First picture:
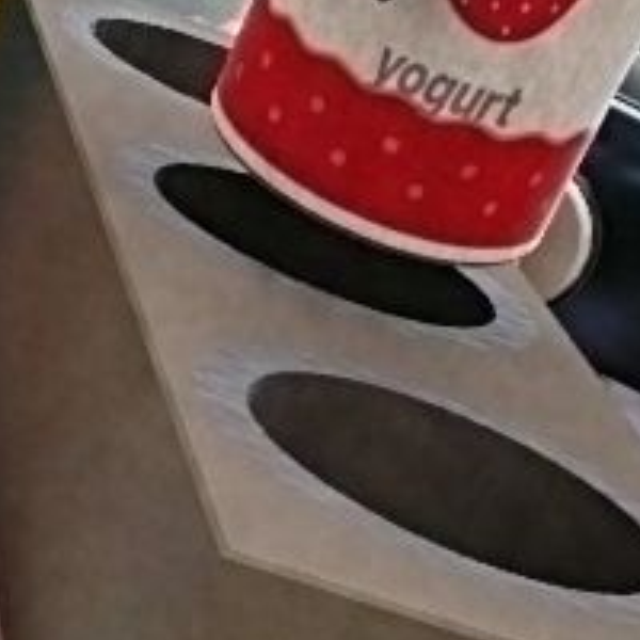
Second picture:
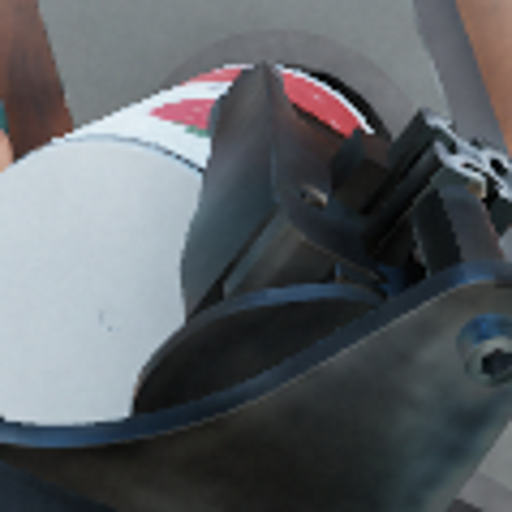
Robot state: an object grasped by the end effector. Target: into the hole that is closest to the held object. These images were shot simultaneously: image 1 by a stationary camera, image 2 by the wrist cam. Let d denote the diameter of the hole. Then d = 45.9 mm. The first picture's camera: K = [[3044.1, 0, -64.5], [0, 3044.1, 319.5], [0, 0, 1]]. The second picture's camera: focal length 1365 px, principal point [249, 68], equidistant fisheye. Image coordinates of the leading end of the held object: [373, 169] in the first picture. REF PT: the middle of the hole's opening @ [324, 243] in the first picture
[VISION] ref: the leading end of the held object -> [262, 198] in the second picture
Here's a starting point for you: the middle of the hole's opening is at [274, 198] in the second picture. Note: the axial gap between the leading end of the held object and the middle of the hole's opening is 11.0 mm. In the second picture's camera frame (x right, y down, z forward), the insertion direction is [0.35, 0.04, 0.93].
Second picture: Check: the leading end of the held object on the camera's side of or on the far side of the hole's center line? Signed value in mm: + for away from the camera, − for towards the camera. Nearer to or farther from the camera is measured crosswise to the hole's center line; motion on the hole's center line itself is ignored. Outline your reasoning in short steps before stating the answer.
The second picture: leading end at [262, 198], hole at [274, 198]
The first picture: leading end at [373, 169], hole at [324, 243]
Let g be the gap along the axis, d the offset away from the second picture's camera, and s the offset downward in the second picture
s ≈ -0.2 mm
In the second picture it looks 1.8 mm out along the axis: 0.34 g + 0.94 d = 1.8
In the first picture it looks 10.8 mm out along the axis: 0.97 g - 0.03 d - 0.23 s = 10.8
Solving: g = 11.0 mm, d = -2.1 mm
=> -2.1
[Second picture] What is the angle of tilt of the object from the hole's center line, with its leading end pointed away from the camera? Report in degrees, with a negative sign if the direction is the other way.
0
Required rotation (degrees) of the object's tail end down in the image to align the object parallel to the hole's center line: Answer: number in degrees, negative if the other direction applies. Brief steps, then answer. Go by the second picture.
Leading end at [262, 198]
50 mm back along its center line: [141, 295]
If it were straight, that would be at [125, 217]
The difference has a component of 79.1 px down in the image
At about 7.86 px/mm, that's 79.1 / 7.86 = 10.1 mm
Its tail end leans asin(10.1 / 50) = 12° that way, so its leading end points up in the image
=> -12
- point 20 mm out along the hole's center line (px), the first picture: [387, 97]
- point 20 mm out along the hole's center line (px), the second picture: [230, 205]
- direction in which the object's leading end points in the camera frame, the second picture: [0.32, -0.16, 0.94]
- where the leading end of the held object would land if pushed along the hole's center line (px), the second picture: [284, 195]
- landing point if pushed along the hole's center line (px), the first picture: [339, 248]
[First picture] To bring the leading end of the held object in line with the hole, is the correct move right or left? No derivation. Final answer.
left
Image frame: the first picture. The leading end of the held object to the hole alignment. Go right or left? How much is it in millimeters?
2.0 mm left
